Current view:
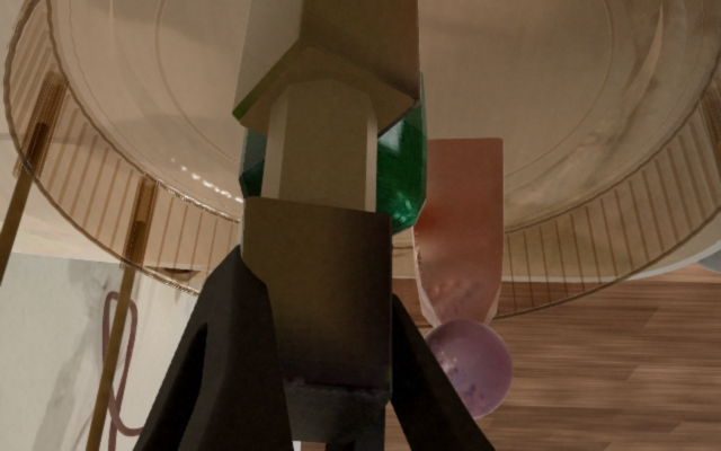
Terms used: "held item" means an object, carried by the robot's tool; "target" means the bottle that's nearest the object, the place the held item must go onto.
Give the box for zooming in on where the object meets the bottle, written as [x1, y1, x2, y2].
[120, 61, 510, 451]
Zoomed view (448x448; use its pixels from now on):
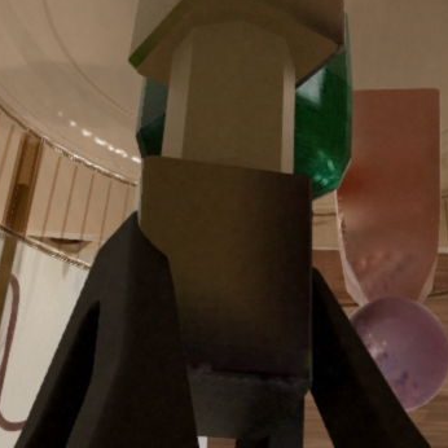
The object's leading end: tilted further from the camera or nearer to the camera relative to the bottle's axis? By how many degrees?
Further, 4 degrees
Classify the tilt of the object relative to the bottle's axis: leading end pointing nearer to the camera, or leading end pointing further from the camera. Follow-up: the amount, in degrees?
Further, 4 degrees
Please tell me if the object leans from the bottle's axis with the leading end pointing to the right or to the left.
Left
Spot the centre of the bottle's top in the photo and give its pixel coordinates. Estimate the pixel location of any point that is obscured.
(225, 193)
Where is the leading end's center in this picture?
(213, 218)
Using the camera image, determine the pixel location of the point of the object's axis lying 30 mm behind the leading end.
(206, 384)
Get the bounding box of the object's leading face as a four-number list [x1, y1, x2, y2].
[123, 153, 315, 272]
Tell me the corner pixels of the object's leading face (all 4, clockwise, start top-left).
(142, 153), (315, 177), (270, 272), (123, 255)
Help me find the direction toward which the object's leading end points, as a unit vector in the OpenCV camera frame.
[-0.01, -0.81, 0.58]
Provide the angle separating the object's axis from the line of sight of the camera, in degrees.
57 degrees
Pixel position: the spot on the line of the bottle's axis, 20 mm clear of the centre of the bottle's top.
(218, 298)
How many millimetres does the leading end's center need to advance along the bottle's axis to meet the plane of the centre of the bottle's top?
5.3 mm
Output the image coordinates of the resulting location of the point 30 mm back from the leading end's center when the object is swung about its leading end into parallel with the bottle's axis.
(200, 389)
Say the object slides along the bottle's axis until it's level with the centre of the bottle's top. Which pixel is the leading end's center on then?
(215, 192)
